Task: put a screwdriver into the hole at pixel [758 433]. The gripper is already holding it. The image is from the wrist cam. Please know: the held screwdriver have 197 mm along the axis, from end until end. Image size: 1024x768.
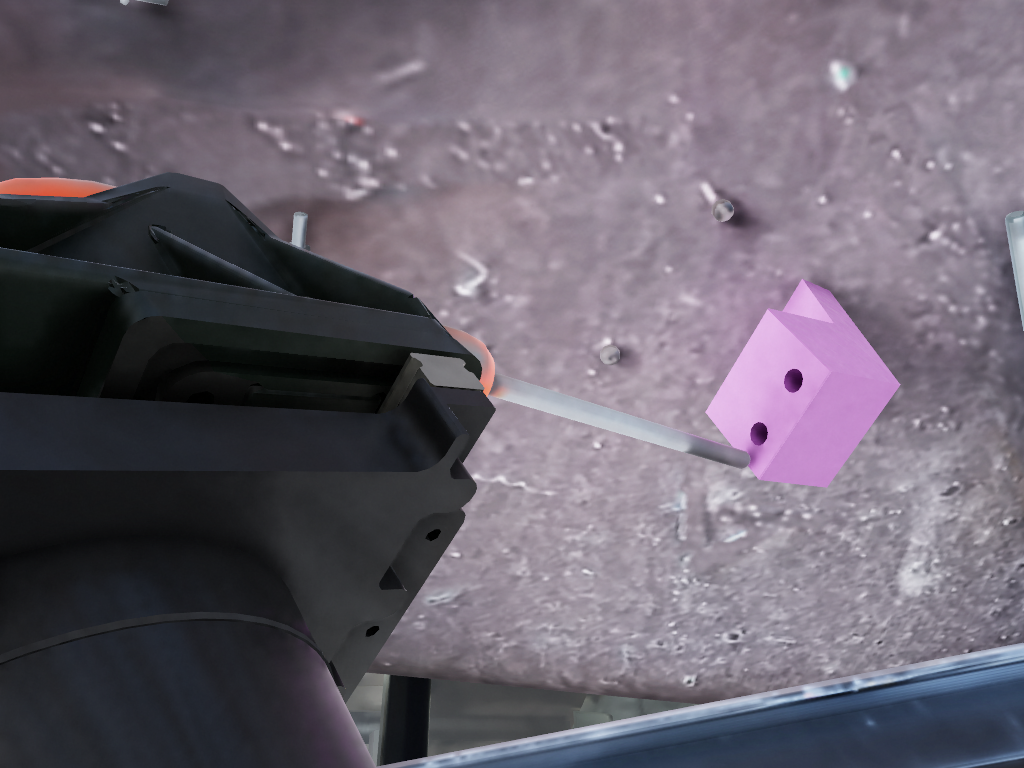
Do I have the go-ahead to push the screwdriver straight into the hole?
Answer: Not yet. Swing the screwdriver's rear end 7.6 degrees down in the image, pivoting on its leading end. Shift the screwdriver 8.1 mm up in the image and 3.5 mm toward the camera. Then guide it straight in.
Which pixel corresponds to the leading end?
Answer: [745, 460]
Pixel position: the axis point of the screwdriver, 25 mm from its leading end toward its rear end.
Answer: [679, 440]
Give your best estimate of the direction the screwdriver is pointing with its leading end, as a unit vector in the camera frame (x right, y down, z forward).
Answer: [0.83, 0.26, 0.48]
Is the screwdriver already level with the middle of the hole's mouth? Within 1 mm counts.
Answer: yes
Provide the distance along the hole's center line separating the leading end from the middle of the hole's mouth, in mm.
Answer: 0.2 mm
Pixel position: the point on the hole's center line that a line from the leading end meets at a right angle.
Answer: [758, 433]
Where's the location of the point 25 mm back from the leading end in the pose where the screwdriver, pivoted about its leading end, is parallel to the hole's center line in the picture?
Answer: [676, 452]
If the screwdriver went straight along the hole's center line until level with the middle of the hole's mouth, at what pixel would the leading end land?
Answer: [746, 461]
